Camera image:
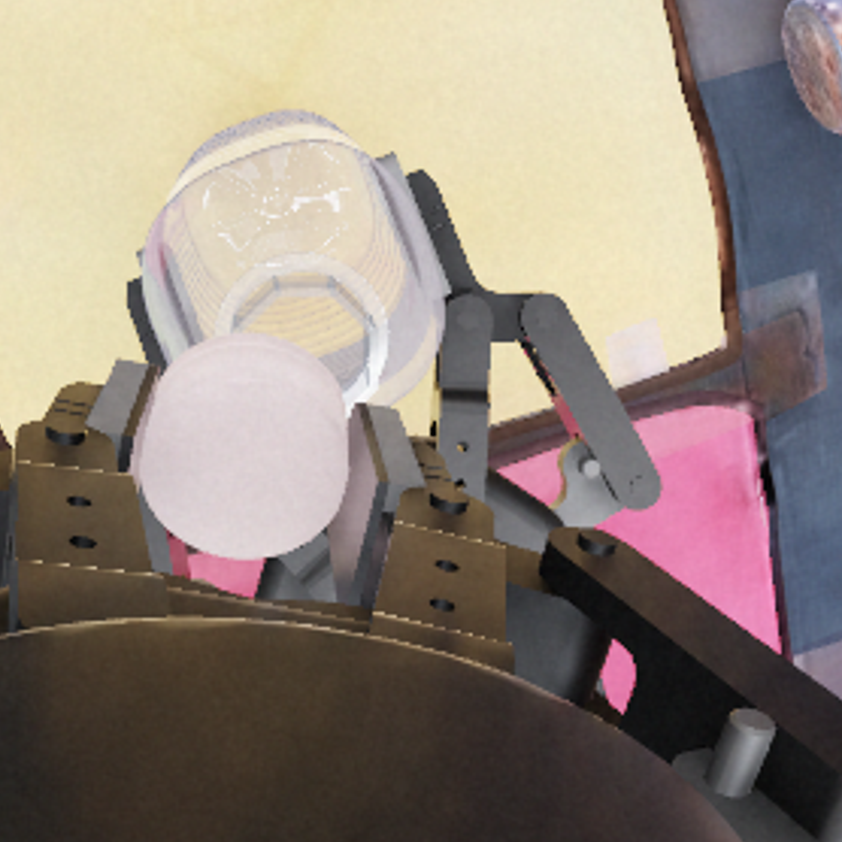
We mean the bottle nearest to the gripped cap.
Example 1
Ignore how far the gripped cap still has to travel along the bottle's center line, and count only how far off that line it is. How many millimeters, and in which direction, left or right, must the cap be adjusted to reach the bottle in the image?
10 mm, right
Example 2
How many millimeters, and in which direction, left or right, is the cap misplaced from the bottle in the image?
10 mm, left
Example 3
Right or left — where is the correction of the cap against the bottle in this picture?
Right
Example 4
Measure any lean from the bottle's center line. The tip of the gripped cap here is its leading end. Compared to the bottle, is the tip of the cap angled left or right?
Right.
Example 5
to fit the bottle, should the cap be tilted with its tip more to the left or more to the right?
left
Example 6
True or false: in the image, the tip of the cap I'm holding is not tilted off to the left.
True
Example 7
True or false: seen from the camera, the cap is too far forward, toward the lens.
False
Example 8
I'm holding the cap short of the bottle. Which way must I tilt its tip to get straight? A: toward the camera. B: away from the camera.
B
